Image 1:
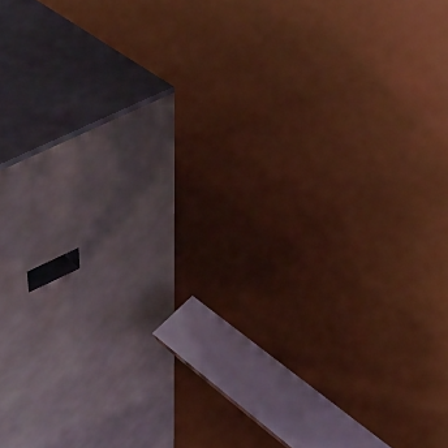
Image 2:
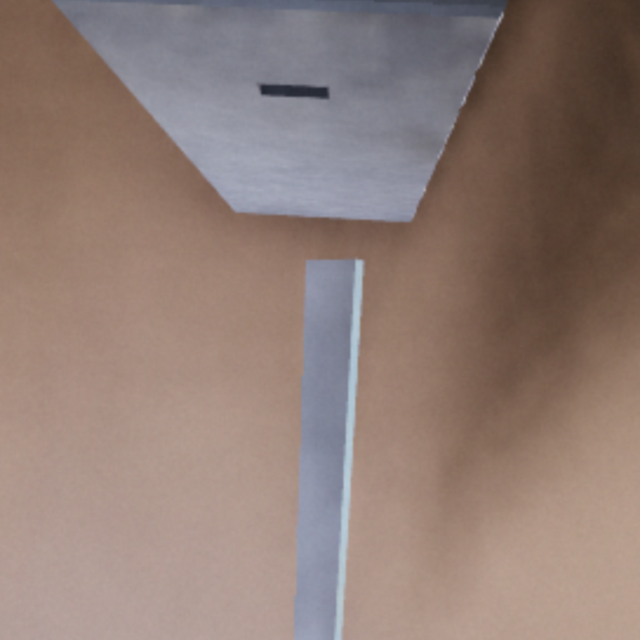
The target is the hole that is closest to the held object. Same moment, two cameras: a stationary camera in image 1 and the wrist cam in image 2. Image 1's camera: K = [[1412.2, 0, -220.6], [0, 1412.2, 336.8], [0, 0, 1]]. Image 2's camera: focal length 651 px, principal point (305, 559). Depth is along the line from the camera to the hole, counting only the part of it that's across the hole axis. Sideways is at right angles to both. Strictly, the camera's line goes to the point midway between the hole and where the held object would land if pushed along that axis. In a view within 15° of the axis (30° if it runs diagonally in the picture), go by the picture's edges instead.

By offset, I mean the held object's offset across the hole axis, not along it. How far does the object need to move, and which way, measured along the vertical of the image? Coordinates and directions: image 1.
4.6 mm toward the bottom
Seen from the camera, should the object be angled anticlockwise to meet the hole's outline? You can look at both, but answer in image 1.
No
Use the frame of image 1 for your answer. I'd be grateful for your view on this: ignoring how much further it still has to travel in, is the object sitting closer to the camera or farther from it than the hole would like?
farther
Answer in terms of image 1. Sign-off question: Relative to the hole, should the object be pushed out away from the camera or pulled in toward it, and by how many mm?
In toward the camera, 2.8 mm
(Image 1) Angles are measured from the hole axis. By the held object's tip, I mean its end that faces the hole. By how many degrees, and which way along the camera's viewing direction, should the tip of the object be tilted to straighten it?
2° away from the camera
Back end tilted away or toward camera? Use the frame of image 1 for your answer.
away
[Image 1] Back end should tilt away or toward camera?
toward
